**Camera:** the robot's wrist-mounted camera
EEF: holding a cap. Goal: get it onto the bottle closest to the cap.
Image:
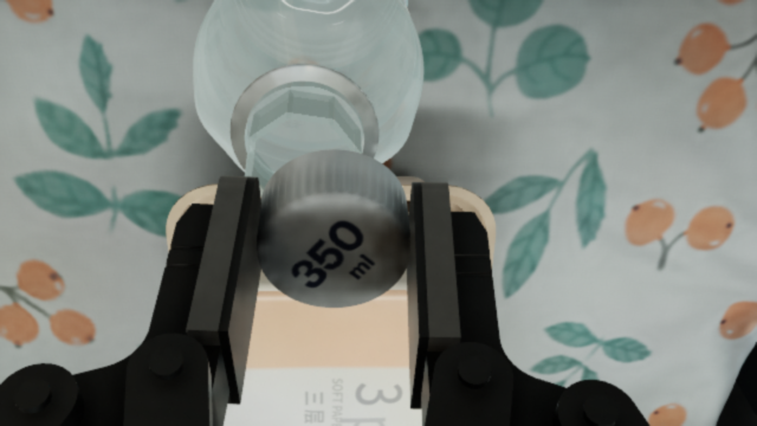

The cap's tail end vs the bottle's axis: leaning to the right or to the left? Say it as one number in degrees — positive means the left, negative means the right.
-1

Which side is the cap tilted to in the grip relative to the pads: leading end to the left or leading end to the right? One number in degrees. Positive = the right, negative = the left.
-3

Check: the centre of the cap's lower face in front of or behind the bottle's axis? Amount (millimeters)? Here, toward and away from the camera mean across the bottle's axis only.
Behind, 7 mm

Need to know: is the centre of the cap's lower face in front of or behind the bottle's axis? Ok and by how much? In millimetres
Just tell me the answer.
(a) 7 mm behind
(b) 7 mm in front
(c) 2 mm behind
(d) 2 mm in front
a

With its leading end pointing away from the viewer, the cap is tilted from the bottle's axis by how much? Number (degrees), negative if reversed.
-8
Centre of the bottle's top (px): (302, 166)
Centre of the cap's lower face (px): (334, 208)
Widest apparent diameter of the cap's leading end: 146 px
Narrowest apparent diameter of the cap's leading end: 113 px
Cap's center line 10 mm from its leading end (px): (334, 241)
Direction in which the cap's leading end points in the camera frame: [-0.04, -0.63, 0.77]
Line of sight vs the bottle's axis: 28°
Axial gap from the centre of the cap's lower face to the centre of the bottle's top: 5 mm
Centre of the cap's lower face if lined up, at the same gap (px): (301, 178)
